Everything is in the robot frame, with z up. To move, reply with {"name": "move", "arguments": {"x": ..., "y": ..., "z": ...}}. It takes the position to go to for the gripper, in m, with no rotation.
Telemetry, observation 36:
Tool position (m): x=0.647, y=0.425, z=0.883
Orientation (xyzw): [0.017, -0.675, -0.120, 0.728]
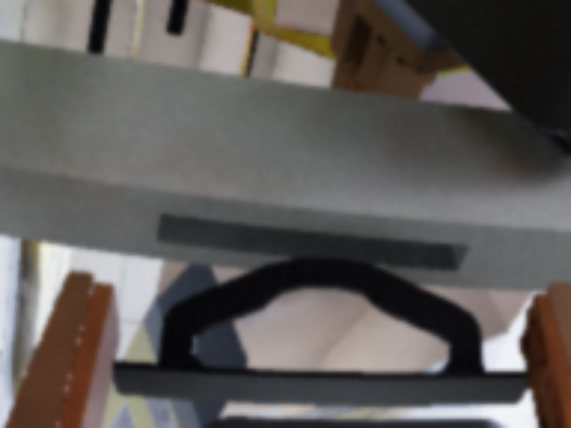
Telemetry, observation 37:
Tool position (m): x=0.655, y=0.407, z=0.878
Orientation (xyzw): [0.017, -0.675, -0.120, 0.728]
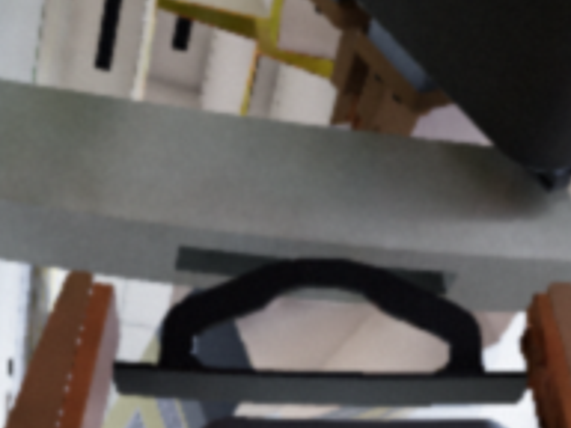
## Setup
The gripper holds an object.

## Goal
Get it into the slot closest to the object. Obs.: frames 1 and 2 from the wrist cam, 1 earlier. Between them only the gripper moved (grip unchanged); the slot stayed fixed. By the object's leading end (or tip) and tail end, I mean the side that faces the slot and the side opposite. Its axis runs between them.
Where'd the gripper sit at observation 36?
x=0.647, y=0.425, z=0.883
